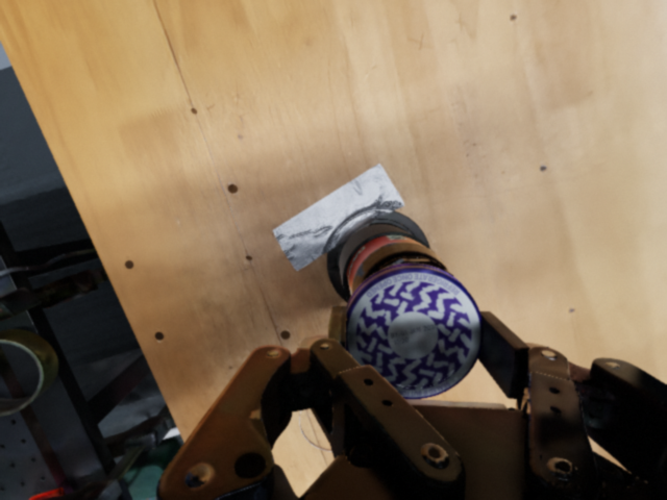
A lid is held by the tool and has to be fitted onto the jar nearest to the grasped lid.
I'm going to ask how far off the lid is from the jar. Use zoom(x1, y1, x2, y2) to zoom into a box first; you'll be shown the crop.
zoom(230, 170, 470, 410)
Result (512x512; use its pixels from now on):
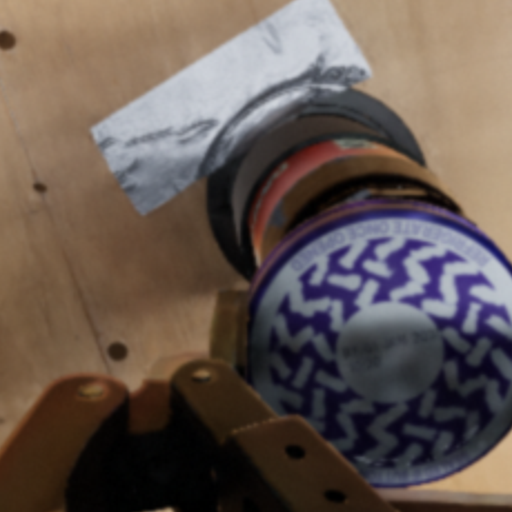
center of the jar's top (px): (393, 295)
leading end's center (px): (382, 338)
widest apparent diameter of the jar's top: 215 px
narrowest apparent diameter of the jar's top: 197 px
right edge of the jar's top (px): (499, 295)
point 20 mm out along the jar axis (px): (413, 323)
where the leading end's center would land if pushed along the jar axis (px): (353, 288)
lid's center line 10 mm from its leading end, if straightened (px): (393, 357)
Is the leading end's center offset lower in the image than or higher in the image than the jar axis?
higher
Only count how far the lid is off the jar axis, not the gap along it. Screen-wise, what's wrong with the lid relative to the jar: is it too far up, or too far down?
It's too far up on the screen.
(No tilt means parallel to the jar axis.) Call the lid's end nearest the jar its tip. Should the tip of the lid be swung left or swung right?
It should be swung left.
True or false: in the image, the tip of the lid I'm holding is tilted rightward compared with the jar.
True
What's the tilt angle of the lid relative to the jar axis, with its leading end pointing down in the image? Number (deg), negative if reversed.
1
